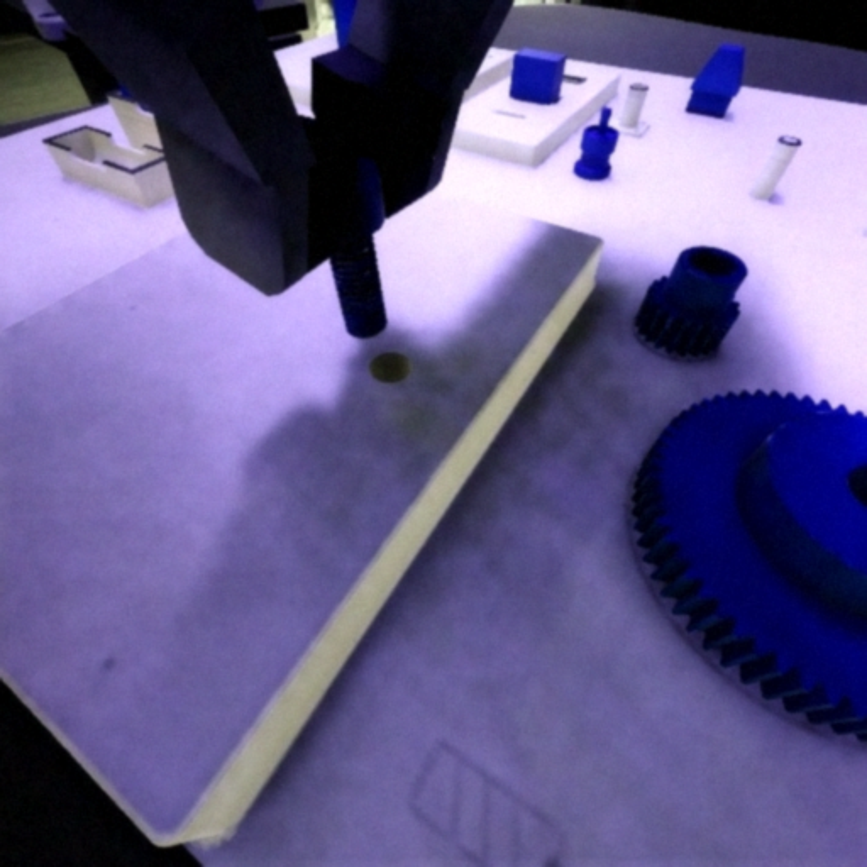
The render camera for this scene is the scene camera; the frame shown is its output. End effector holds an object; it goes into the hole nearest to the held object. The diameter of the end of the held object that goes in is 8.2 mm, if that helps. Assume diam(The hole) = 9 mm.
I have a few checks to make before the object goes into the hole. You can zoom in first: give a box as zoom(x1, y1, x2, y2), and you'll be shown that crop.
zoom(300, 200, 500, 400)
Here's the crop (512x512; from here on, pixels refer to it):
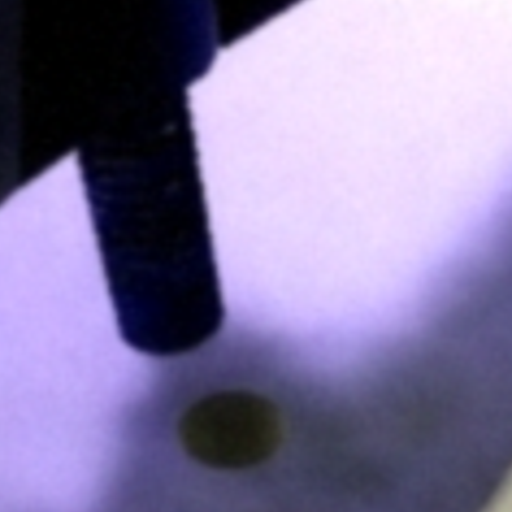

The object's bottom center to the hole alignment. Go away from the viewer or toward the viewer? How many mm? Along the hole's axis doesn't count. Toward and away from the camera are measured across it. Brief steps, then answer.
Bottom at (172, 325), hole at (232, 427)
Gap along the axis ≈ 9.2 mm
Pushed straight in, it lands at (185, 413)
Its miss has a component of 19.7 px away from the viewer
Scale that way ≈ 8.33 px/mm
Offset = 19.7 / 8.33 = 2.4 mm
Answer: toward, 2.4 mm
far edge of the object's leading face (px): (169, 294)
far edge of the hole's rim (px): (227, 391)
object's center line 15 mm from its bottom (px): (134, 140)
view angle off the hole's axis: 46°
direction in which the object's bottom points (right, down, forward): [0.06, 0.65, 0.76]
